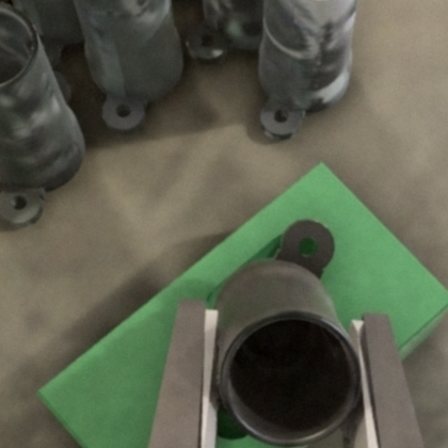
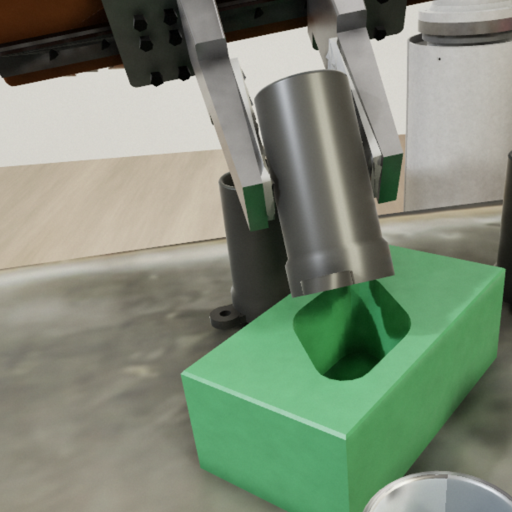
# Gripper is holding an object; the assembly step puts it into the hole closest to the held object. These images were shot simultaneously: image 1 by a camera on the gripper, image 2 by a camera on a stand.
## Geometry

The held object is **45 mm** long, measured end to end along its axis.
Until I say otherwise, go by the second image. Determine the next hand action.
Tilt the object's rear end 10° right and 27° toward the camera, pivoting on its lower end. Then guide it straight in.
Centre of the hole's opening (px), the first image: (263, 332)
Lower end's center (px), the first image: (272, 317)
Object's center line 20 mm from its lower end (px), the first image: (279, 341)
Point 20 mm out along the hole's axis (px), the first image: (265, 302)
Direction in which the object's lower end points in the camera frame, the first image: [-0.11, -0.24, 0.96]
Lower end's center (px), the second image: (343, 286)
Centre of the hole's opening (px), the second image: (350, 321)
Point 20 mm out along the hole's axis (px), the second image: (347, 243)
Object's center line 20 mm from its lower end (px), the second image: (324, 199)
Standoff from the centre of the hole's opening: 9.7 mm
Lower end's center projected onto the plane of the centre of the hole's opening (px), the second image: (344, 323)
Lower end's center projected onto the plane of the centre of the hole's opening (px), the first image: (271, 331)
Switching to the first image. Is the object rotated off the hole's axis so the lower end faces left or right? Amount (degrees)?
4° left
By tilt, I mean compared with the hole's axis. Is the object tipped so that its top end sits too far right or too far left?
right
